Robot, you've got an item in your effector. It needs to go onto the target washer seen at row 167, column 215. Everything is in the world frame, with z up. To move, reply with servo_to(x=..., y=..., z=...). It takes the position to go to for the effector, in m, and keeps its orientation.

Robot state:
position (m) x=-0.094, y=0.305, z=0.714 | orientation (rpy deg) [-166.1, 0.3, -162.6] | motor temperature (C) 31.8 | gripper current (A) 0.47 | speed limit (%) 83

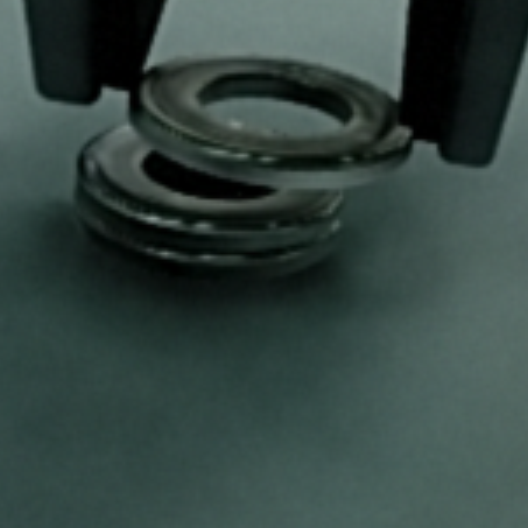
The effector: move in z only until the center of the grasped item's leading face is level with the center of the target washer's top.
servo_to(x=-0.094, y=0.305, z=0.708)
